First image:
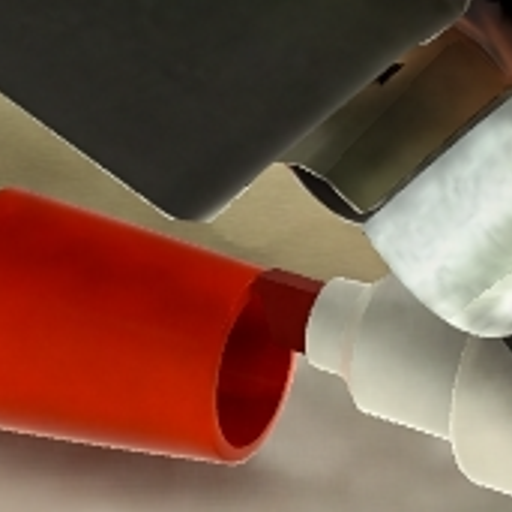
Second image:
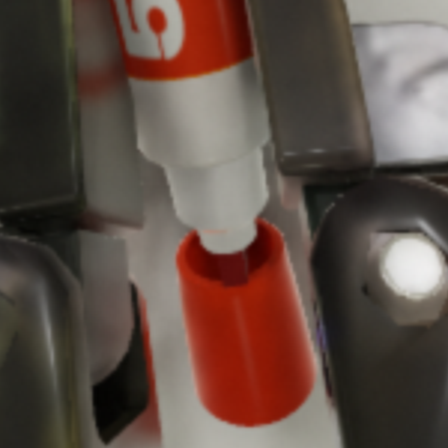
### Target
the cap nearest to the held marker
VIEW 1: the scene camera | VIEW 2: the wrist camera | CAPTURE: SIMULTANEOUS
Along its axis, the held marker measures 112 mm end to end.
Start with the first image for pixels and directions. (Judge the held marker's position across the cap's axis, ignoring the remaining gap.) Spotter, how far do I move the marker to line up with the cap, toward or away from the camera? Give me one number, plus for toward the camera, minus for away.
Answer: -2.7 mm
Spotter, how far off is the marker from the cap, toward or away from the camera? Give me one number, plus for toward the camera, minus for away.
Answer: +2.7 mm
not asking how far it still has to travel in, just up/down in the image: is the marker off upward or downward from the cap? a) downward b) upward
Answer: b
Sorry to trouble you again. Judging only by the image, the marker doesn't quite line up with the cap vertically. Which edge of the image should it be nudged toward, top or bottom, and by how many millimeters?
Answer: Bottom, 5.8 mm
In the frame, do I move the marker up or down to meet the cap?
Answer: down
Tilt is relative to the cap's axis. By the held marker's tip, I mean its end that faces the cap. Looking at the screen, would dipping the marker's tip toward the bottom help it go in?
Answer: Yes
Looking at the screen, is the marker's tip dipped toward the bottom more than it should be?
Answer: No
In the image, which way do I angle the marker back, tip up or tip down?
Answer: Tip down
